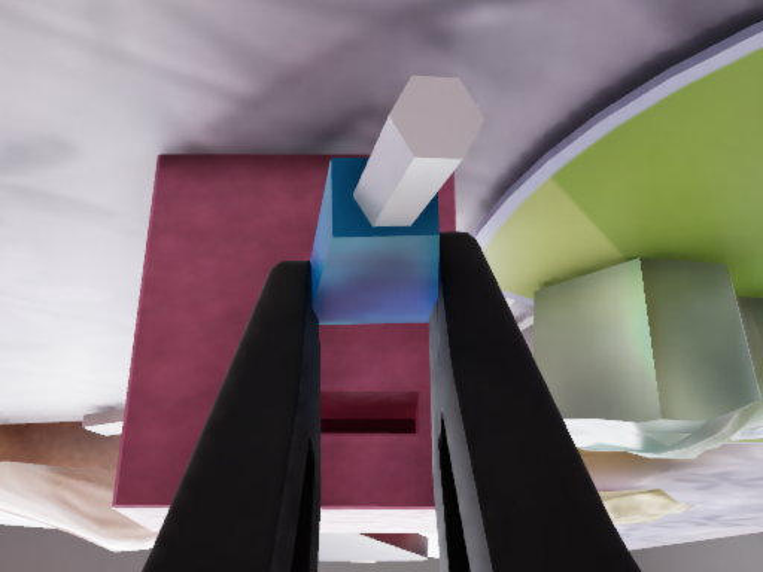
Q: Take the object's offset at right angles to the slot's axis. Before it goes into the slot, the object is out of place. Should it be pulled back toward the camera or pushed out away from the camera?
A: Pulled back
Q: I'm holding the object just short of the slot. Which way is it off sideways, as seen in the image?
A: Right.
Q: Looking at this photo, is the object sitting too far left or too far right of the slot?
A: It's sitting too far right.
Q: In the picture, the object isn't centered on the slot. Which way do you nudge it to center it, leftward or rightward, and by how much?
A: Leftward, 1.6 mm
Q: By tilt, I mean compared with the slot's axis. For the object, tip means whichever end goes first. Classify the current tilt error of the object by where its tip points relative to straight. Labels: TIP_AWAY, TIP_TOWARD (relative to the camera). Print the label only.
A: TIP_AWAY
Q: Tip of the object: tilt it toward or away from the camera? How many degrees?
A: Toward, 14°
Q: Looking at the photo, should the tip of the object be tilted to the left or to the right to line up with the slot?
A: To the right.
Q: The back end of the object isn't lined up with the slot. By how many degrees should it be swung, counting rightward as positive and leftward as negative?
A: -2°
